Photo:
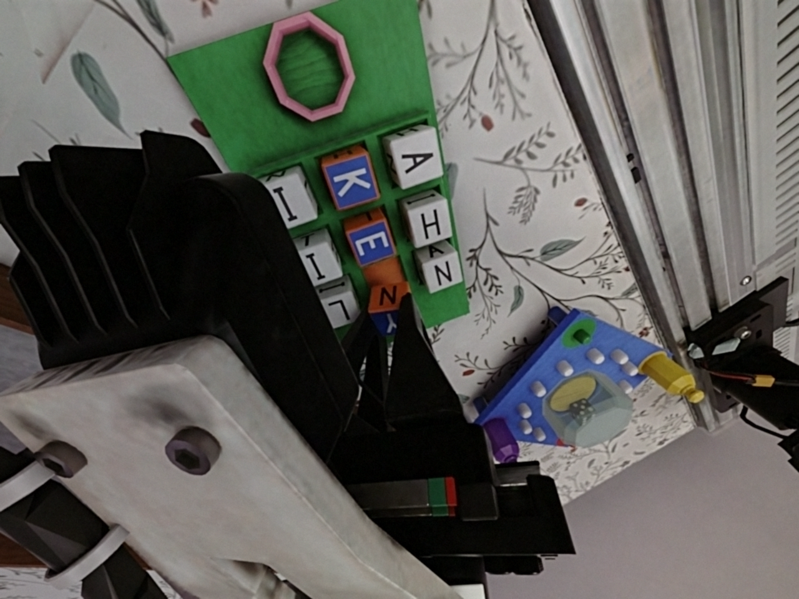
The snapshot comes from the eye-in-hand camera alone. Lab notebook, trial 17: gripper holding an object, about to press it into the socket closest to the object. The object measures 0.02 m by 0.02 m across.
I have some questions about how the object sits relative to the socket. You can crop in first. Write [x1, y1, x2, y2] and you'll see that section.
[340, 240, 450, 350]
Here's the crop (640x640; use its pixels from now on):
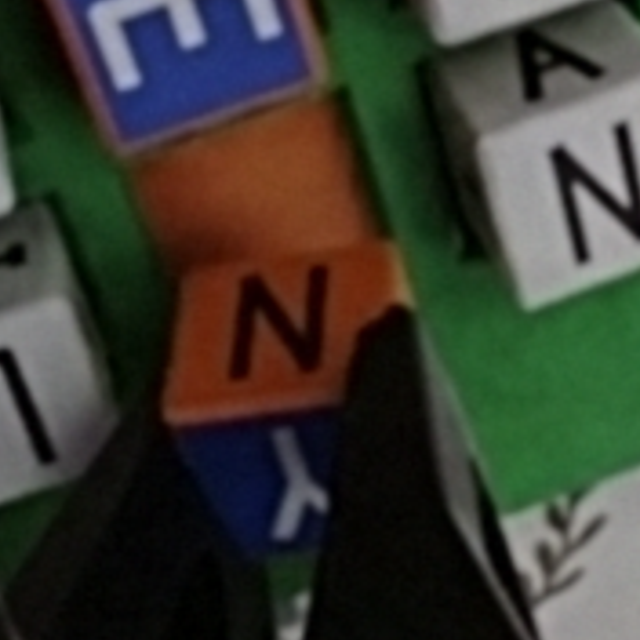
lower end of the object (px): [313, 327]
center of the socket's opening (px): [266, 229]
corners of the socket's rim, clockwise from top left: [114, 171], [345, 87], [405, 282], [192, 361]
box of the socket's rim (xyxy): [114, 87, 405, 361]
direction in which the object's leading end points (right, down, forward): [0.04, -0.68, 0.73]
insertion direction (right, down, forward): [-0.23, -0.53, 0.82]
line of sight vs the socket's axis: 31 degrees
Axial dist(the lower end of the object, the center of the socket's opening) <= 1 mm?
no
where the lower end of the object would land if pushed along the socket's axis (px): [286, 262]
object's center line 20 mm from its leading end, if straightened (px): [362, 450]
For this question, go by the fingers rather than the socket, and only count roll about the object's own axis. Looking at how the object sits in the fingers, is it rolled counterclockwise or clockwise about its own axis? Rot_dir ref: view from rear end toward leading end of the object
clockwise
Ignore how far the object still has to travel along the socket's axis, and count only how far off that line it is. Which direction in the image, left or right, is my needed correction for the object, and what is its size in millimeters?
Left, 0.7 mm
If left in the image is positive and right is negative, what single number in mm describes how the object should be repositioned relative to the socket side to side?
+0.7 mm
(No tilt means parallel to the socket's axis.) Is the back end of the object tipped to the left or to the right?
left
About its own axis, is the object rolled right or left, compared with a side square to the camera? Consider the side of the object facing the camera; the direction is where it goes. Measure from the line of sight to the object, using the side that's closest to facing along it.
left
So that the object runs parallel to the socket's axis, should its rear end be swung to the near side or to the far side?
near side
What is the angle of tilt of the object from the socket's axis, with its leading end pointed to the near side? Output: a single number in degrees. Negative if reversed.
5
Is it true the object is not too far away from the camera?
No
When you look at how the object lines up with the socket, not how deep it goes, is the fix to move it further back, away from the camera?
No
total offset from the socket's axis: 4.5 mm
